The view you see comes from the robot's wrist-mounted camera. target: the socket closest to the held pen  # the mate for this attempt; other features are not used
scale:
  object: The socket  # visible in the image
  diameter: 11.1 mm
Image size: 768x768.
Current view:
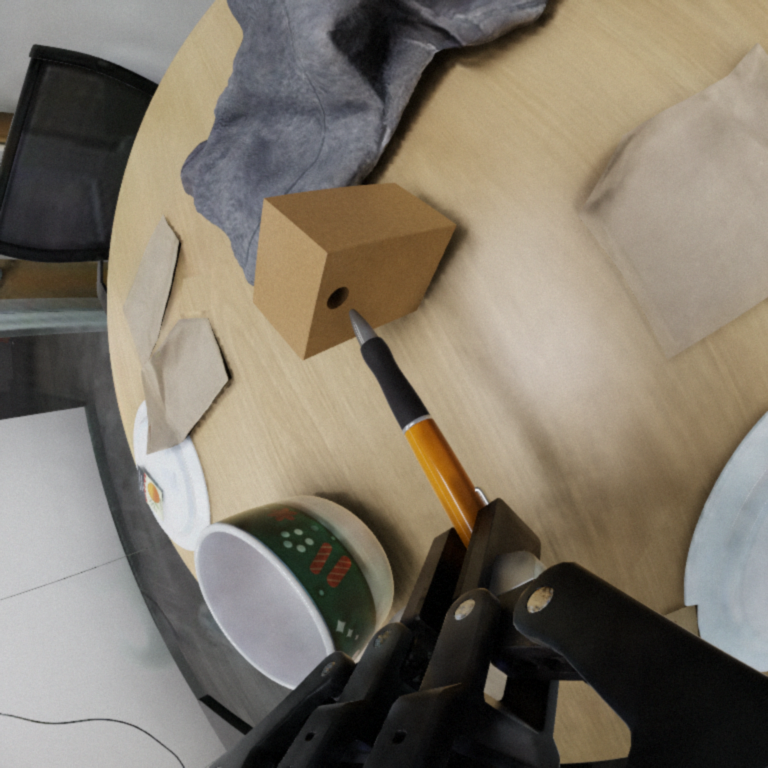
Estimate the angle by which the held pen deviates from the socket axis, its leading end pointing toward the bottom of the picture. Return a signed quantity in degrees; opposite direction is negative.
-13

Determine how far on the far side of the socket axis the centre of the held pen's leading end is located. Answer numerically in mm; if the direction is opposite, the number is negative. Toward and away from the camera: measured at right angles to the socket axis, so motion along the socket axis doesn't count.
0.2

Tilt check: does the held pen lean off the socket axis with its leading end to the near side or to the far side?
far side

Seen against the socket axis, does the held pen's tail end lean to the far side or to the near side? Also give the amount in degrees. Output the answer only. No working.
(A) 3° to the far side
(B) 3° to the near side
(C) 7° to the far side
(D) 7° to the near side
D

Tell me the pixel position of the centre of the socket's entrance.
(338, 298)

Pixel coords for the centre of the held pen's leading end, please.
(351, 310)

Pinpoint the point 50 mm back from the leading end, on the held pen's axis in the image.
(414, 418)

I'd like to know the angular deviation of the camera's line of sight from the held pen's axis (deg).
55°

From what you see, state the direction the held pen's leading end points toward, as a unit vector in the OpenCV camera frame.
[-0.45, -0.80, 0.40]

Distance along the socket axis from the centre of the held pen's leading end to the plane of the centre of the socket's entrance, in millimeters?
8.4 mm

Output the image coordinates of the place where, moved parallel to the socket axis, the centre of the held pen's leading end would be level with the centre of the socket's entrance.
(338, 298)
